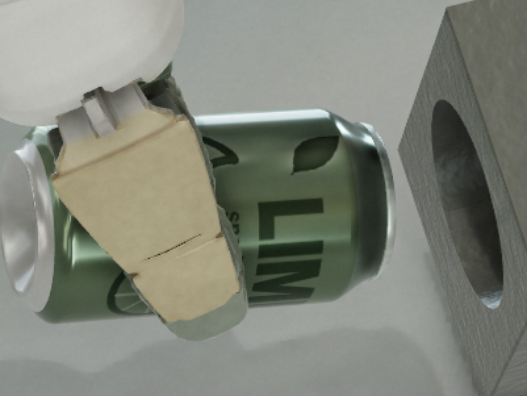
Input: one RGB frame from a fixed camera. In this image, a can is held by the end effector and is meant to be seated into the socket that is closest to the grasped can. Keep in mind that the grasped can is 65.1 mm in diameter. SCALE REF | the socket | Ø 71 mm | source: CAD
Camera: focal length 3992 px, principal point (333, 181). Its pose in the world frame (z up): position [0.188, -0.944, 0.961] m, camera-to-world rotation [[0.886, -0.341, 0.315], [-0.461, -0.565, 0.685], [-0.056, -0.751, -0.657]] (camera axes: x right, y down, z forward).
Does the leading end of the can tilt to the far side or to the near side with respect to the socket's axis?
far side
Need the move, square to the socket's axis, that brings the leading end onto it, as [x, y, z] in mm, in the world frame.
[-3.6, -21.5, 8.0]
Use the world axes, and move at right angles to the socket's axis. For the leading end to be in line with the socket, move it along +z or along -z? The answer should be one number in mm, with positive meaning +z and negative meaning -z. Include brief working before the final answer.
Move toward the bottom of the picture ≈ 8.9 mm, along [-0.11, -0.67, -0.73]
Move to the far side ≈ -21.5 mm, along [0.12, 0.72, -0.68]
z: 8.9 × -0.73 + -21.5 × -0.68 = 8.1 mm
So: 8.1
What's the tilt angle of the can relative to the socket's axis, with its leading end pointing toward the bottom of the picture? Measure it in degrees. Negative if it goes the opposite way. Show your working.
Leading end at (368, 201)
50 mm back along its center line: (226, 211)
If it were straight, that would be at (225, 238)
The difference has a component of 25.7 px toward the top of the picture
At about 3.03 px/mm, that's 25.7 / 3.03 = 8.5 mm
Its rear end leans asin(8.5 / 50) = 10° that way, so its leading end points toward the bottom of the picture
So: 10
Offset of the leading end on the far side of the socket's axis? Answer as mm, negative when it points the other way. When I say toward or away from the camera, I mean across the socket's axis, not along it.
21.5
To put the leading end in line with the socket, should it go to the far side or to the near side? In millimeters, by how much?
21.5 mm to the near side
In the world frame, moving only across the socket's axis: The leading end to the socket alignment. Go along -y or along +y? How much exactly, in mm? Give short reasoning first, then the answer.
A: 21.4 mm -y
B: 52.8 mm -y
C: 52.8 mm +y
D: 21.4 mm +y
Move toward the bottom of the picture ≈ 8.9 mm, along [-0.11, -0.67, -0.73]
Move to the far side ≈ -21.5 mm, along [0.12, 0.72, -0.68]
y: 8.9 × -0.67 + -21.5 × 0.72 = -21.4 mm
So: A
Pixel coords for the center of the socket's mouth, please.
(466, 204)
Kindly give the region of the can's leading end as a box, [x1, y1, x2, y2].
[342, 122, 396, 281]
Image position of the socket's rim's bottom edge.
(493, 308)
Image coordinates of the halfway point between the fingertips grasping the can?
(197, 245)
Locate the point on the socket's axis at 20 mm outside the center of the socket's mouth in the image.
(409, 219)
